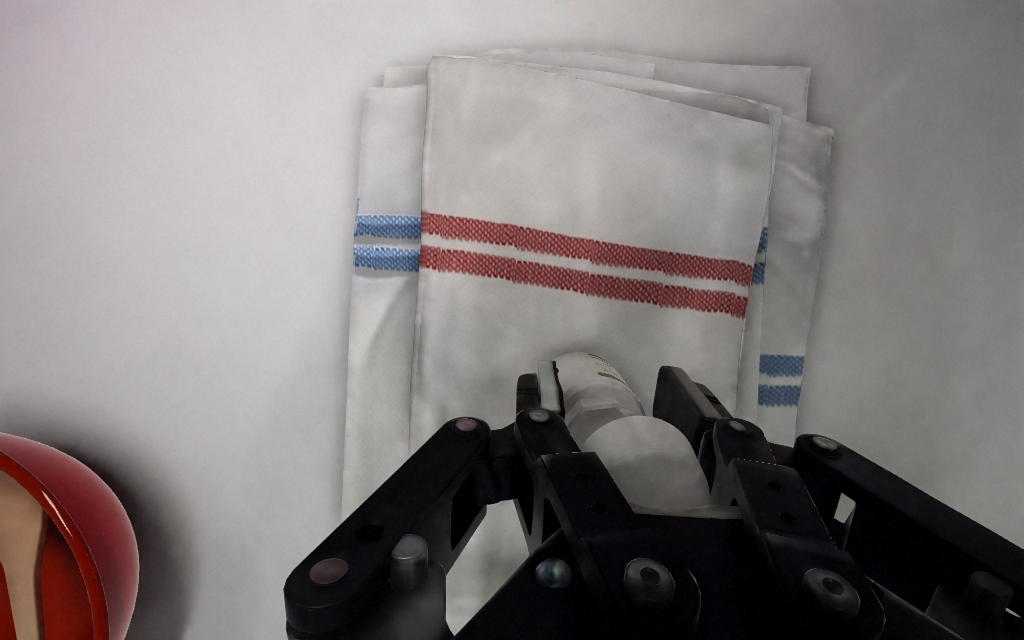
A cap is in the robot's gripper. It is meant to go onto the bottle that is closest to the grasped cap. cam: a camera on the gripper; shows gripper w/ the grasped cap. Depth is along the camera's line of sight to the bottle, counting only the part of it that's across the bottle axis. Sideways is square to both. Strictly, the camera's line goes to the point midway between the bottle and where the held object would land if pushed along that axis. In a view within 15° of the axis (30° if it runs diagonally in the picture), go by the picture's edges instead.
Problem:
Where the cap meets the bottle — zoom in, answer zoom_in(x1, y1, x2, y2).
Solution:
zoom_in(480, 330, 720, 570)
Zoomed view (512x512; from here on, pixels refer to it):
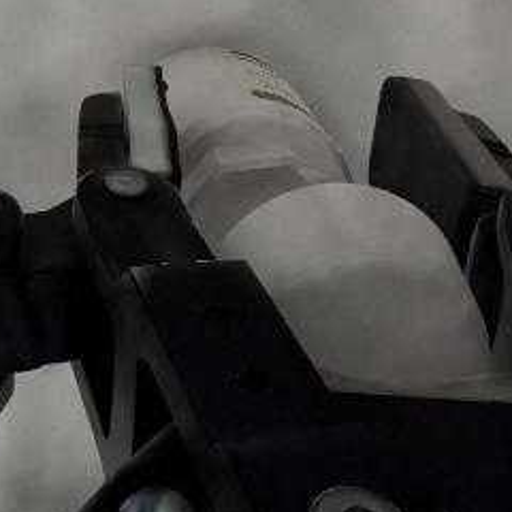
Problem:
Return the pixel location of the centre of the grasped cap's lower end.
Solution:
(328, 313)
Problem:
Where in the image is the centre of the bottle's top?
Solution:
(264, 244)
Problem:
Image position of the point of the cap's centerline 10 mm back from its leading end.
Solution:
(349, 358)
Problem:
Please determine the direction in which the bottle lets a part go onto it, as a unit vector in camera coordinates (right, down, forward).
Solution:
[0.01, -0.06, 1.00]
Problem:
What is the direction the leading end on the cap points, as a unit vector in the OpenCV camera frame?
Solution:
[0.01, -0.19, 0.98]
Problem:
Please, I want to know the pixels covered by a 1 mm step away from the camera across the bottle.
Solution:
6.5
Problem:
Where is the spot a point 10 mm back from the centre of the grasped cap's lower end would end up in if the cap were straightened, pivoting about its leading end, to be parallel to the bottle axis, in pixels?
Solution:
(350, 348)
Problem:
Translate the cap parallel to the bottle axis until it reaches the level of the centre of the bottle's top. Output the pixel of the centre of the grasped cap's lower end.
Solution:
(279, 236)
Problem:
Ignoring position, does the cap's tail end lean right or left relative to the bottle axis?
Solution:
left
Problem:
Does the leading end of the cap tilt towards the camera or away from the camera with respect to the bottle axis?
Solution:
towards
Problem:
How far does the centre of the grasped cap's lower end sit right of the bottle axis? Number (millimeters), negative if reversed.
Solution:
2.7
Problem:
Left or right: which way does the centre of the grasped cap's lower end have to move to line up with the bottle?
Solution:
left
